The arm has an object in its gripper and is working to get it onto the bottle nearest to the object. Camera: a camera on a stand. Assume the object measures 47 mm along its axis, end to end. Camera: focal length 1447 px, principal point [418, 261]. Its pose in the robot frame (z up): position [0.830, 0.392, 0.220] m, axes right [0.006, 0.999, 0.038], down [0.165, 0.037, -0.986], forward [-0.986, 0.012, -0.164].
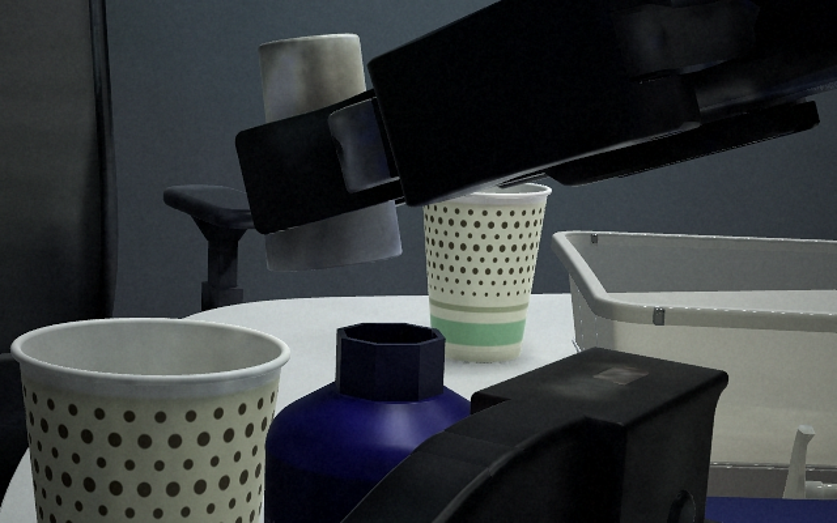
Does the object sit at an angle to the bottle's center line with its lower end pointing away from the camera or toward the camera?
toward

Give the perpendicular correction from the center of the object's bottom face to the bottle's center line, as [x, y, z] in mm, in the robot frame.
[7.2, 12.4, 0.0]

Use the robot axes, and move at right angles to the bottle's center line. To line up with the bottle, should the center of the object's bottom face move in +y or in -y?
+y

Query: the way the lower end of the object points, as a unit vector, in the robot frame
[0.07, 0.15, -0.99]

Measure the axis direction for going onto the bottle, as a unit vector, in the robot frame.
[0.00, 0.00, -1.00]

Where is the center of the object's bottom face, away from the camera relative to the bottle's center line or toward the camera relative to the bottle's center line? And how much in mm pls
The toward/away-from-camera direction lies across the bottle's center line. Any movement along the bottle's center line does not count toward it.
away, 7.5 mm

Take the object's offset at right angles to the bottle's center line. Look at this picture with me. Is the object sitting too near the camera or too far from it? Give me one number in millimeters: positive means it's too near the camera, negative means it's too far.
-7.5 mm
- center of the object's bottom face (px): [335, 262]
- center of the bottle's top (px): [390, 333]
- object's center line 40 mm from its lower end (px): [312, 73]
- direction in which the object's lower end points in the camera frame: [0.12, 0.99, 0.10]
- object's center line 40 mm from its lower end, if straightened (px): [340, 72]
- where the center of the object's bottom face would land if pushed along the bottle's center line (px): [333, 324]
